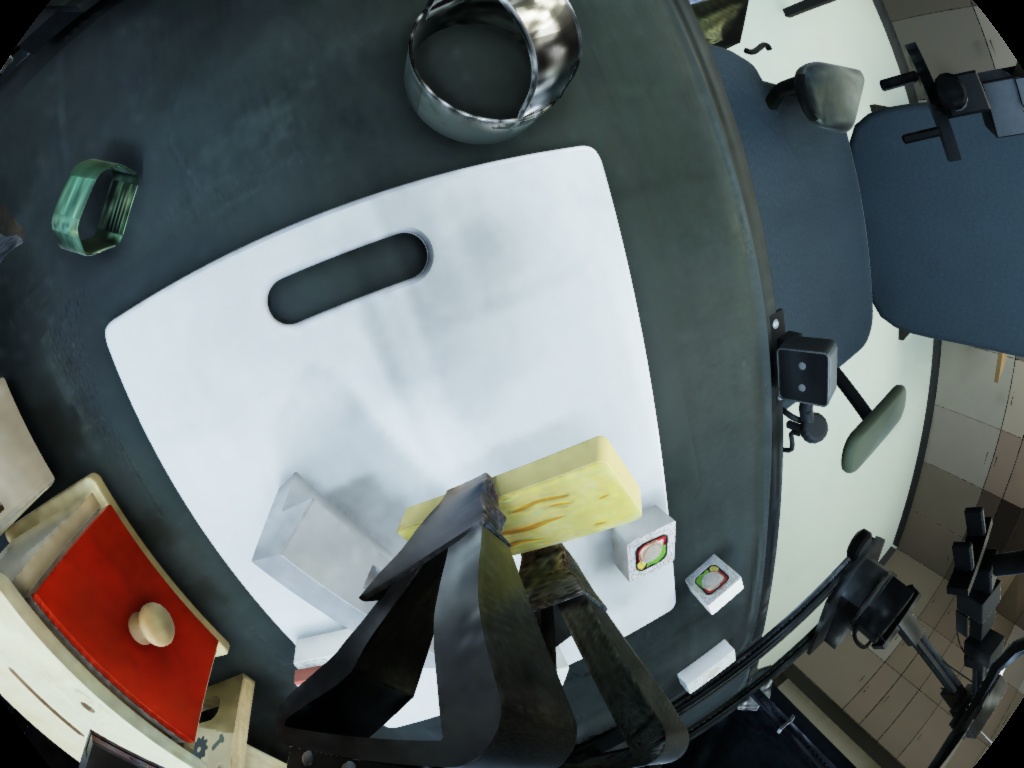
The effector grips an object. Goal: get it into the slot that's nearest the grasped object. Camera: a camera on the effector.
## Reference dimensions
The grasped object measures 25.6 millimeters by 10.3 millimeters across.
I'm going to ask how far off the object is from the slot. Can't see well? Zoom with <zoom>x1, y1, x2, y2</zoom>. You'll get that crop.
<zoom>220, 270, 680, 730</zoom>
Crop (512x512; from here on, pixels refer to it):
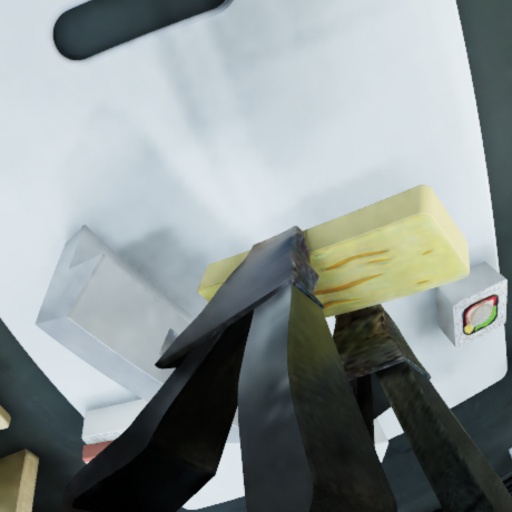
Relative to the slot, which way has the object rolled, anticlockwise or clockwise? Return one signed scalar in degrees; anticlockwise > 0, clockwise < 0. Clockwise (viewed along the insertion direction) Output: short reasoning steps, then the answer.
Across its leading end, its midline runs from [199, 277] to [252, 322]
Matched to the slot, that would run from [199, 278] to [252, 321]
So it's rolled about 1° clockwise
So: -1
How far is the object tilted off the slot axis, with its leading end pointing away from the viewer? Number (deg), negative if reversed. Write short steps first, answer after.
If it were straight, the object would be seen about 44° from end-on
It's seen about 45° from end-on
Its rear end leans 45 - 44 = 1° away from the viewer, so its leading end points toward the viewer
So: -1
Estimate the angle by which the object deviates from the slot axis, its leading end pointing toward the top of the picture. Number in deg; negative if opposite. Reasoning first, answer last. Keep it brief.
Leading end at [226, 301]
50 mm back along its center line: [360, 262]
If it were straight, that would be at [359, 263]
The difference has a component of 1.3 px toward the top of the picture
At about 3.82 px/mm, that's 1.3 / 3.82 = 0.3 mm
Its rear end leans asin(0.3 / 50) = 0° that way
So: 0
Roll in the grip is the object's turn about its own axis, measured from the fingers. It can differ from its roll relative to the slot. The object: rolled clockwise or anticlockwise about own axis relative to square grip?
clockwise
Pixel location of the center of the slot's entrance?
[191, 359]
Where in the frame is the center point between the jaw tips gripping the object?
[323, 264]
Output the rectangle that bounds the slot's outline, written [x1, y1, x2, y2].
[158, 327, 221, 389]
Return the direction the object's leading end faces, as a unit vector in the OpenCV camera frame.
[-0.81, 0.41, 0.43]
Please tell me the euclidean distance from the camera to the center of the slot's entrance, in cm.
17.4 cm
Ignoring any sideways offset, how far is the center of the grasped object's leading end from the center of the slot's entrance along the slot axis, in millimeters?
28.2 mm
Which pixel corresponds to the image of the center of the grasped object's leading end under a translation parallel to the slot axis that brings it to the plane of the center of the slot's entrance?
[174, 313]
